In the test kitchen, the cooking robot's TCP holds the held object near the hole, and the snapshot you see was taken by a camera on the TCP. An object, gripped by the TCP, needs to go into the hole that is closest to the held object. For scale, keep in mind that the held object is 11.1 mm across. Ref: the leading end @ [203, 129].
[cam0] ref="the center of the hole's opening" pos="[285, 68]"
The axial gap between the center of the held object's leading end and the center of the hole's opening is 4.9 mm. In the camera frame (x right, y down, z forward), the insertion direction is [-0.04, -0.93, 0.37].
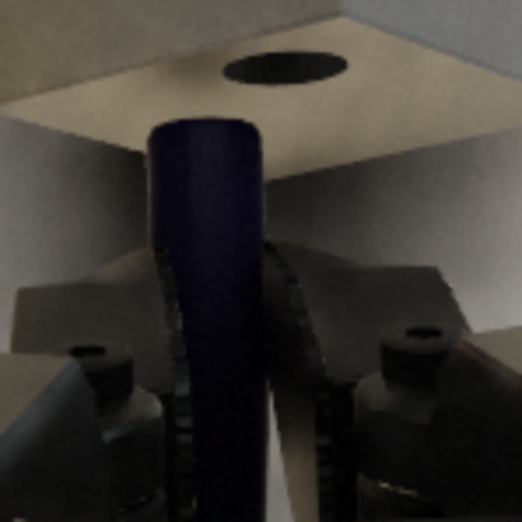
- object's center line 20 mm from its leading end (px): [212, 340]
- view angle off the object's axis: 76.9 degrees
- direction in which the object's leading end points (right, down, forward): [-0.03, -0.94, 0.35]
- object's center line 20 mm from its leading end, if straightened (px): [214, 339]
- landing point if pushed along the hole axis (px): [200, 80]

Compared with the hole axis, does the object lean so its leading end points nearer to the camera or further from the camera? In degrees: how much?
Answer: 1.2 degrees nearer

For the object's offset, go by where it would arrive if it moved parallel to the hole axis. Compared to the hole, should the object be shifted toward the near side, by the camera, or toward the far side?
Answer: Toward the near side, 2.5 mm.

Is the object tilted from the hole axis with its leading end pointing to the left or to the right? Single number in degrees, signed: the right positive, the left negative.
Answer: 0.6
